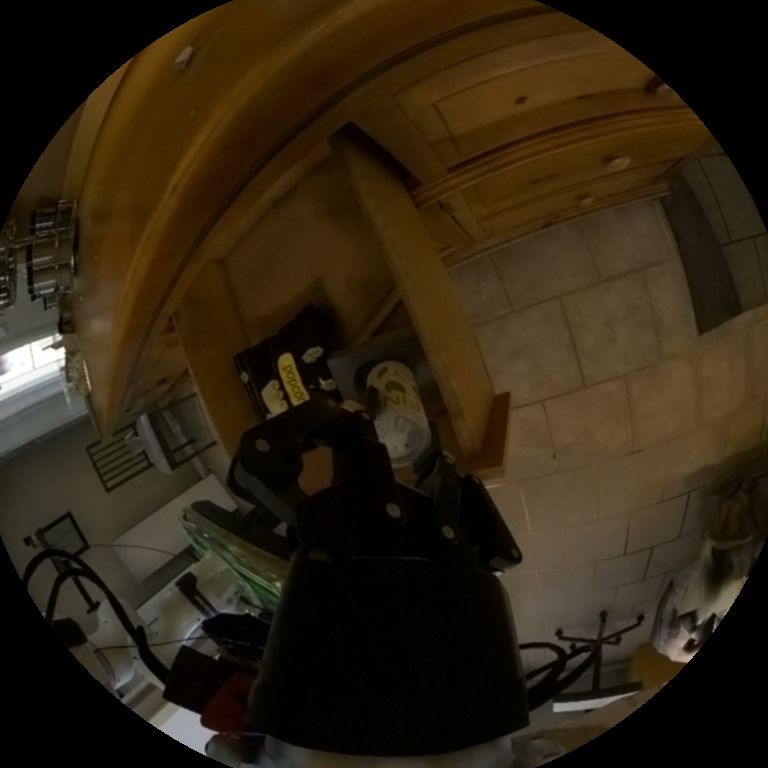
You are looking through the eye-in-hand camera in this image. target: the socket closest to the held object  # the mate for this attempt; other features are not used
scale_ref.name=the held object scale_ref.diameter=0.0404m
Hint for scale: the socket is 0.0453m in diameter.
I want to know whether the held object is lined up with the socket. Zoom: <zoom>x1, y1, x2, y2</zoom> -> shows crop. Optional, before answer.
<zoom>330, 290, 520, 480</zoom>
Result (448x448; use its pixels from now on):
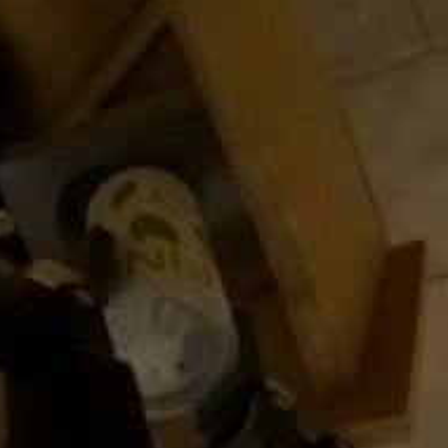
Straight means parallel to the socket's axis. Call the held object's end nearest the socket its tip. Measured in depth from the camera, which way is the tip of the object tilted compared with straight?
Away from the camera
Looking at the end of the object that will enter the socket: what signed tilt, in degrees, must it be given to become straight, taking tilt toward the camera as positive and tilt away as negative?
5°
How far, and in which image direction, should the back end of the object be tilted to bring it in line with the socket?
5° to the left
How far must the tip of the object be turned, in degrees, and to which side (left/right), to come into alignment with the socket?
5 degrees, right
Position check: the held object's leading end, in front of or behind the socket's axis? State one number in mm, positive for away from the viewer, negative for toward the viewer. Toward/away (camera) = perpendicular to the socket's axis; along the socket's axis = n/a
-7.4
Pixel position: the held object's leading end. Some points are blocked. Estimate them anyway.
(142, 217)
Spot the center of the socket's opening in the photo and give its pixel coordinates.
(112, 218)
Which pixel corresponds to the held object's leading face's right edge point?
(195, 225)
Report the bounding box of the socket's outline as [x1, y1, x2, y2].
[55, 164, 170, 269]
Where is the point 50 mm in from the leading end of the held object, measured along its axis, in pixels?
(149, 279)
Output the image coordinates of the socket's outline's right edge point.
(169, 229)
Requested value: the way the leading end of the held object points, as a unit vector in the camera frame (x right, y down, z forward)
[-0.02, -0.38, 0.93]
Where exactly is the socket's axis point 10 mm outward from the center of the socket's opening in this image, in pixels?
(109, 230)
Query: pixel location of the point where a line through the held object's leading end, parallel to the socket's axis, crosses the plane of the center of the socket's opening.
(144, 207)
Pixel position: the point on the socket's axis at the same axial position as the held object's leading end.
(109, 230)
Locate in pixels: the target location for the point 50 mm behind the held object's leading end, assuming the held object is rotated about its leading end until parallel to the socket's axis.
(133, 288)
